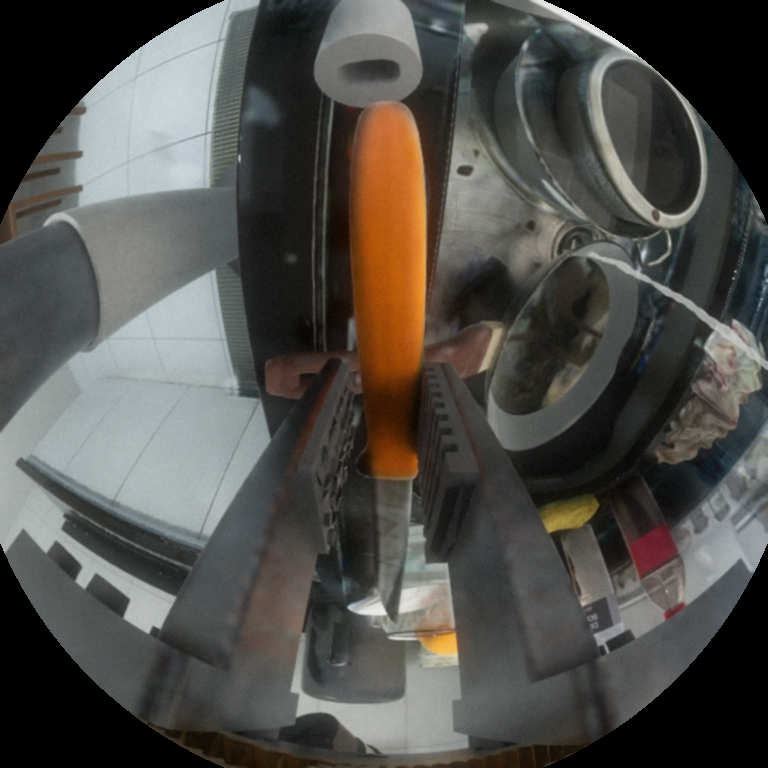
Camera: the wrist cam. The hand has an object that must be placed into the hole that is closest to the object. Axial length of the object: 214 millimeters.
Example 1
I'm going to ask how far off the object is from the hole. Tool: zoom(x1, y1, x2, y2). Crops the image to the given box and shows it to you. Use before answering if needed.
zoom(240, 20, 540, 320)
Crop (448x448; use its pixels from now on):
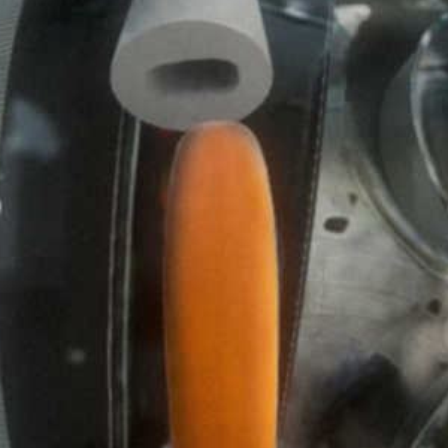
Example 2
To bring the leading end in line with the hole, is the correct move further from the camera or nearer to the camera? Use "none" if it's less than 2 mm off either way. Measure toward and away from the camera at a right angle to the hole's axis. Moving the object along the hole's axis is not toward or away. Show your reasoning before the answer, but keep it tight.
Leading end at (217, 128), hole at (191, 80)
Gap along the axis ≈ 17.5 mm
Pushed straight in, it lands at (216, 80)
Its miss has a component of 0.3 px further from the camera
Scale that way ≈ 3.79 px/mm
Offset = 0.3 / 3.79 = 0.1 mm
=> none
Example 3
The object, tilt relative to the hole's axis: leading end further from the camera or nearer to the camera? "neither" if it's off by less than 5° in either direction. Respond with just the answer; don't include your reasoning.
nearer
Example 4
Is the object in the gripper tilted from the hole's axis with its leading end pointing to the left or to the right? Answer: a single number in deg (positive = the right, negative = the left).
-1
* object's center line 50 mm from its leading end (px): (225, 410)
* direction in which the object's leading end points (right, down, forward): [-0.02, -0.94, -0.34]
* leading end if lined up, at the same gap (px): (189, 128)
